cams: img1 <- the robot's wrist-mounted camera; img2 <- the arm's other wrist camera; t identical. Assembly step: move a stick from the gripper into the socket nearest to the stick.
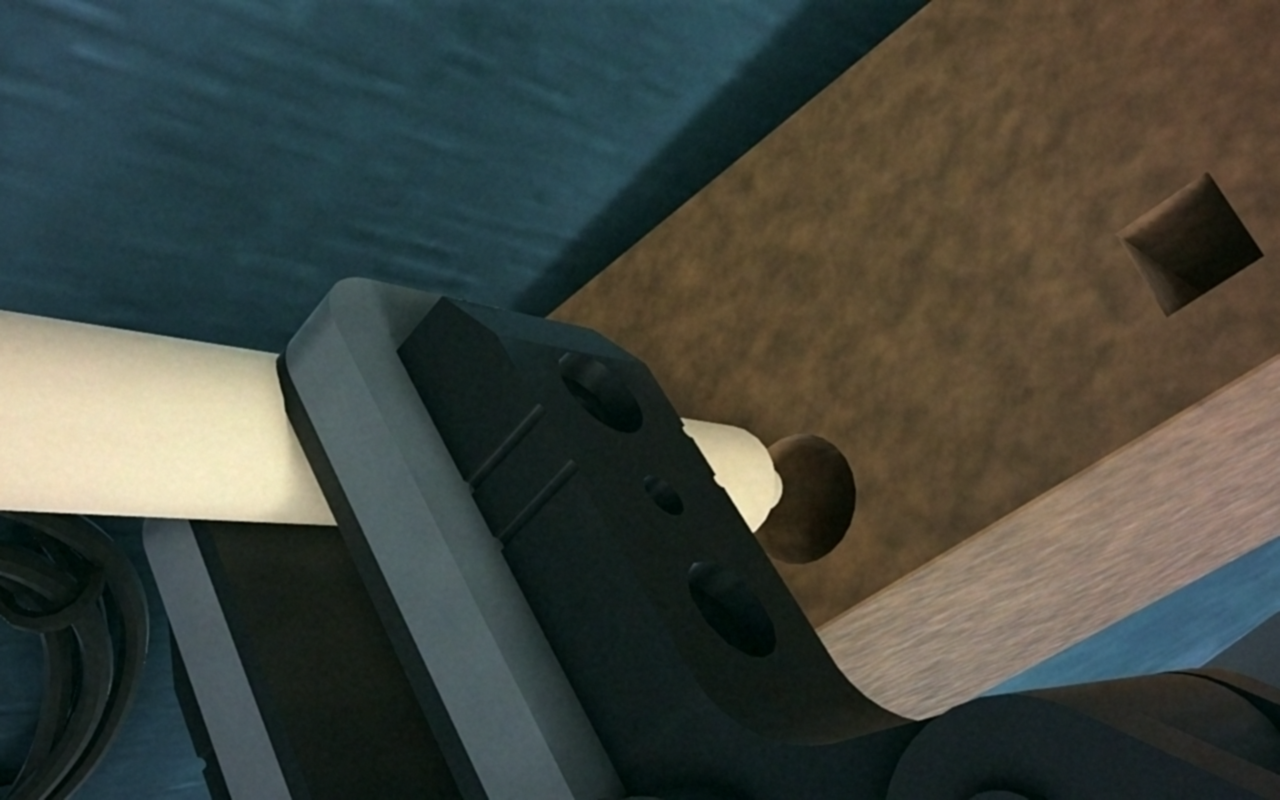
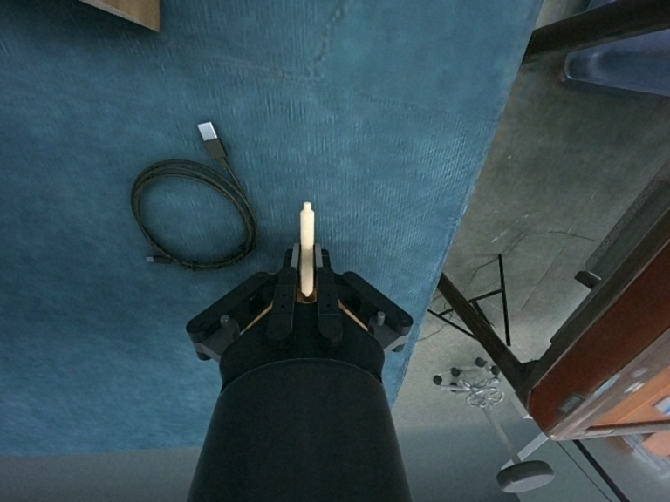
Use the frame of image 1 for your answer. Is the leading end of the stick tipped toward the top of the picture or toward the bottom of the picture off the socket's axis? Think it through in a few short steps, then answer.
Leading end at (766, 488)
50 mm back along its center line: (371, 447)
If it were straight, that would be at (374, 412)
The difference has a component of 35.6 px toward the bottom of the picture
At about 14.29 px/mm, that's 35.6 / 14.29 = 2.5 mm
Its back end leans asin(2.5 / 50) = 3° that way, so its leading end points toward the top of the picture
=> Up
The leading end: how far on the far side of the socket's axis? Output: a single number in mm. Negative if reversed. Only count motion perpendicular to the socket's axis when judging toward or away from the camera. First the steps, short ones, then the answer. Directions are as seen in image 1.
Image 1: leading end at (766, 488), socket at (798, 498)
Image 2: leading end at (307, 295), socket at (308, 298)
Let g be the gap along the axis, d the offset away from image 1's camera, and s the offset downward in image 1
s ≈ -0.4 mm
In image 1 it looks 3.2 mm out along the axis: 0.54 g + 0.84 d = 3.2
In image 2 it looks -1.8 mm across the axis (right is positive): -0.7 d - 0.71 s = -1.8
Solving: g = 1.3 mm, d = 3.0 mm
=> +3.0
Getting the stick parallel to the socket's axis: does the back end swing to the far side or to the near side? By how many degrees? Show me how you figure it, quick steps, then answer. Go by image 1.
If it were straight, the stick would be seen about 34° from end-on
It's seen about 34° from end-on
Its back end leans 34 - 34 = 0°
=> 0°
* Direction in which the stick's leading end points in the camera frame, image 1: [0.62, 0.11, 0.78]
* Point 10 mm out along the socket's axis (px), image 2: (309, 290)
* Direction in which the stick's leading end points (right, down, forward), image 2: [-0.07, 0.84, 0.54]
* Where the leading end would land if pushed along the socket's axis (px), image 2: (307, 296)
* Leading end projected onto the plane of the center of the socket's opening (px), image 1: (774, 490)
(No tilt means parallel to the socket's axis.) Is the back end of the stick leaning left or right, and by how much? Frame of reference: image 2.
Left, 2°
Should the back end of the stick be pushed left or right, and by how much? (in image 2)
Right, 2°
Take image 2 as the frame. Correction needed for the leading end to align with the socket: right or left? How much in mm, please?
Right, 1.8 mm
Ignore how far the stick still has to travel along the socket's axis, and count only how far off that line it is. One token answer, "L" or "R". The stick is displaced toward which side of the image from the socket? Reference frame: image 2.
L
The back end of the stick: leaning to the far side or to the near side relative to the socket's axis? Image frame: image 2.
Near side
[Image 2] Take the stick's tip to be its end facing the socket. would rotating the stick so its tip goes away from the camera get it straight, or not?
no
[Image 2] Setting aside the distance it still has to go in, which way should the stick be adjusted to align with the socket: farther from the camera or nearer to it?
Nearer
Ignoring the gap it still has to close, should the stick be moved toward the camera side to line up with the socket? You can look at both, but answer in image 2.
Yes
